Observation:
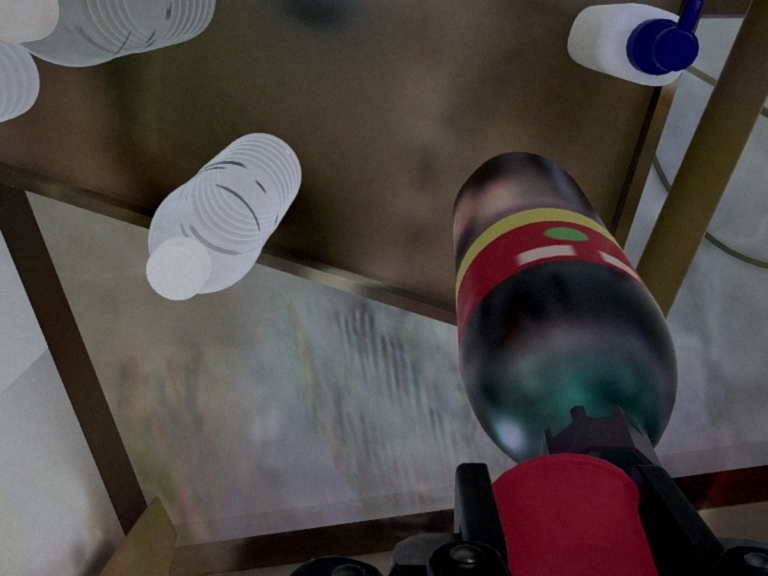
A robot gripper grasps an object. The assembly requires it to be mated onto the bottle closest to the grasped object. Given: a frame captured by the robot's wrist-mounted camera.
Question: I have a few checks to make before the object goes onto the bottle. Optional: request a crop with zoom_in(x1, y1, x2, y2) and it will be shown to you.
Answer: zoom_in(348, 156, 768, 576)
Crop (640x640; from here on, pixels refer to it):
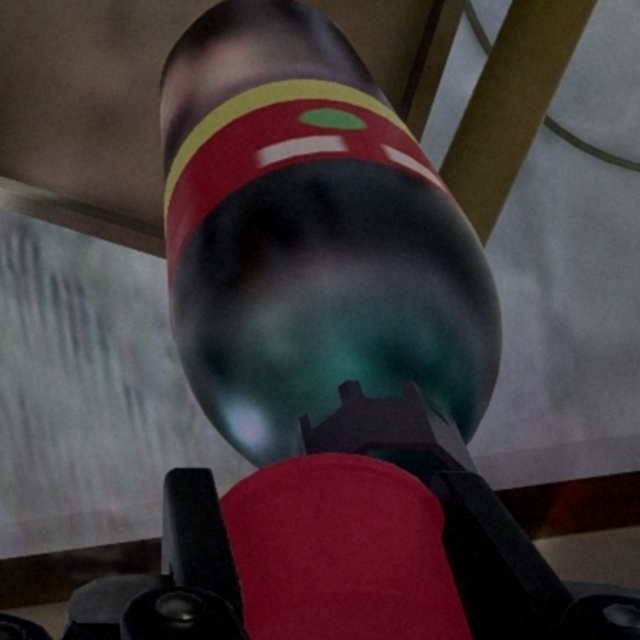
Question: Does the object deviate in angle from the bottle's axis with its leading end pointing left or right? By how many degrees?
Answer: 2° right
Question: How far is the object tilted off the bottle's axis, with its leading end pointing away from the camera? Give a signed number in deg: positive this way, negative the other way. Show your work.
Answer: If it were straight, the object would be seen about 39° from end-on
It's seen about 48° from end-on
Its rear end leans 48 - 39 = 9° away from the camera, so its leading end points towards the camera
Answer: -9
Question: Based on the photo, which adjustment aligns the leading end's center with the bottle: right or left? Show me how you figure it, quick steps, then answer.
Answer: Leading end at [322, 542], bottle at [394, 513]
Gap along the axis ≈ 13.7 mm
Pushed straight on, it lands at [307, 482]
Its miss has a component of 74.7 px left
Scale that way ≈ 6.95 px/mm
Offset = 74.7 / 6.95 = 10.7 mm
Answer: Right
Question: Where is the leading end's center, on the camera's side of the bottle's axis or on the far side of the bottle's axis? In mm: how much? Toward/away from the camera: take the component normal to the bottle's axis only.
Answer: 8.8 mm to the camera's side
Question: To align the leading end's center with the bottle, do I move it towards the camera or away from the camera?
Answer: Away
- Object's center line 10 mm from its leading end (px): [334, 601]
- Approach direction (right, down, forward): [0.06, -0.37, 0.93]
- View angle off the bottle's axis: 38°
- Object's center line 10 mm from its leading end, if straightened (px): [334, 592]
